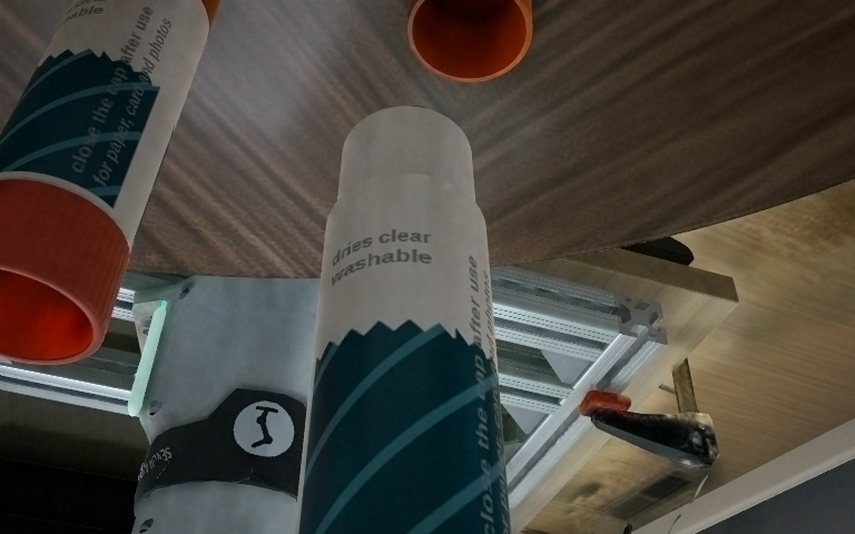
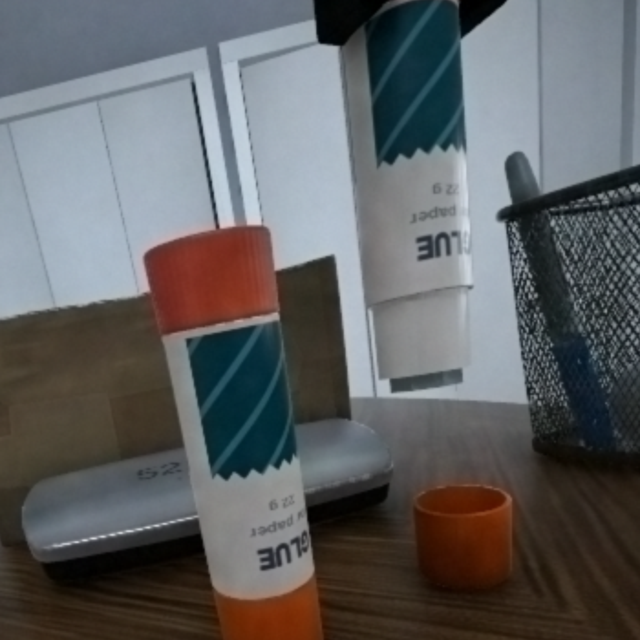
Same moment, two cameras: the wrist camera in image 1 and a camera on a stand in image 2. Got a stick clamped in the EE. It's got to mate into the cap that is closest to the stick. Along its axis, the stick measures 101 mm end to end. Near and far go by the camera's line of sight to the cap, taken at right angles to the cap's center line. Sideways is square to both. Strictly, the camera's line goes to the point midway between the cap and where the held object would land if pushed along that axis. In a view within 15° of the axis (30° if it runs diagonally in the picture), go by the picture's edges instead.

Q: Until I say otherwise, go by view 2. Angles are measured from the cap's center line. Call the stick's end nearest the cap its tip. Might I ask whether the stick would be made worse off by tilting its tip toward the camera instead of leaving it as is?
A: Yes

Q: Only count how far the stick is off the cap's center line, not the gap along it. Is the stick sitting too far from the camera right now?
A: No

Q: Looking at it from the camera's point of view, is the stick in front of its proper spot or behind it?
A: front

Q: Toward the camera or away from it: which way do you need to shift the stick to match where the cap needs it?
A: Away

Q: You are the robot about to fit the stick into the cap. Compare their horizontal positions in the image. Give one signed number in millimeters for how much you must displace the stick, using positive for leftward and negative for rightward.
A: -7.4 mm

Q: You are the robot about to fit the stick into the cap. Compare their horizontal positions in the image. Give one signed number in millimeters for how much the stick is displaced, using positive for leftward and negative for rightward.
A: +7.4 mm
